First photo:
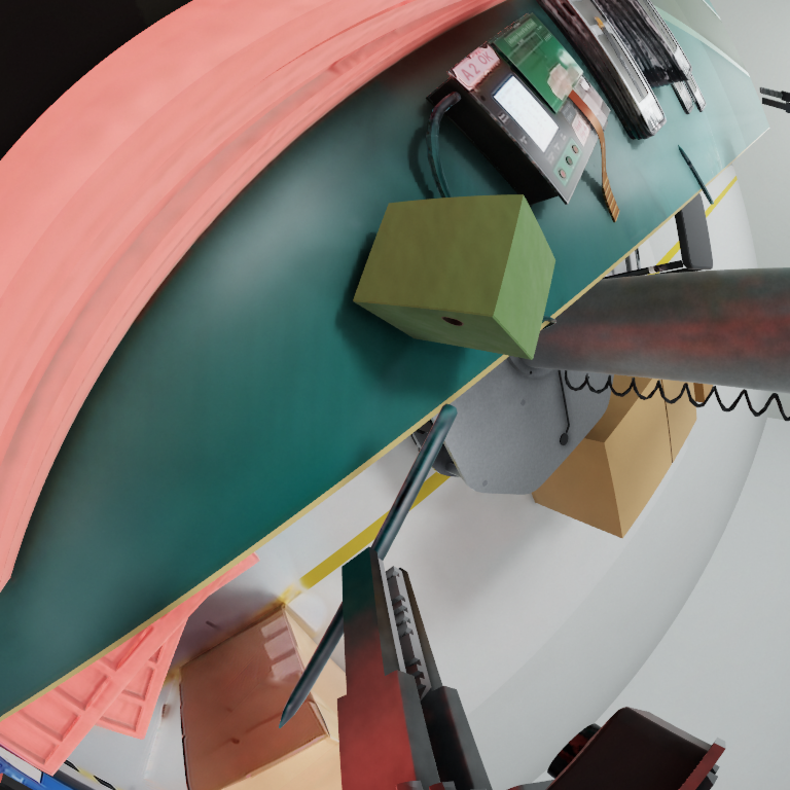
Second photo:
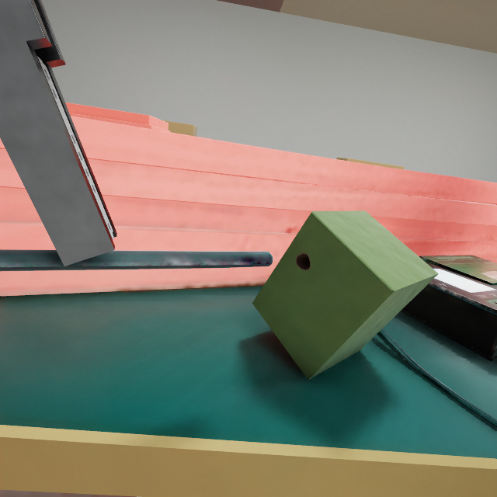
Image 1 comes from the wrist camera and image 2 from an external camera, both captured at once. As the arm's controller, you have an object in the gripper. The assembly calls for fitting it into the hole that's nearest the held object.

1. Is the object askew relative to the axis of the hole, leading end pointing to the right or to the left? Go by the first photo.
right
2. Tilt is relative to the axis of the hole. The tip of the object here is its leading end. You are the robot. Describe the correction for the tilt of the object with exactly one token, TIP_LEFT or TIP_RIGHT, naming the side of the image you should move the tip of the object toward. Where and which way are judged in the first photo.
TIP_LEFT
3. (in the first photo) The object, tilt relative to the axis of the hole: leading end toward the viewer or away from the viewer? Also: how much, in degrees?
8° away
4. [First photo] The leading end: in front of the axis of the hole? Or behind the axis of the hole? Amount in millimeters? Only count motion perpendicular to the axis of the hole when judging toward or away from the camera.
2 mm in front
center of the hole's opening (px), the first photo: [452, 321]
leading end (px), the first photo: [451, 406]
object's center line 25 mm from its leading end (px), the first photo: [418, 475]
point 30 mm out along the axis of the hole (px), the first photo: [426, 405]
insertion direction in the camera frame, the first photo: [0.30, -0.95, 0.04]
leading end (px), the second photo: [270, 259]
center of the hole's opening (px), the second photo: [303, 262]
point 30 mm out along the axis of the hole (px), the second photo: [253, 271]
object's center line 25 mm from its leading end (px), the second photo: [206, 259]
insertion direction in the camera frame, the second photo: [0.73, -0.08, 0.68]
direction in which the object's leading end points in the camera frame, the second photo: [0.84, 0.01, 0.54]
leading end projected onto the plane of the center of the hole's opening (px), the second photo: [316, 251]
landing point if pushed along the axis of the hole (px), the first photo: [475, 326]
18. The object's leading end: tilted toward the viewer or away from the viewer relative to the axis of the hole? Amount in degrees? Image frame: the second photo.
10° toward
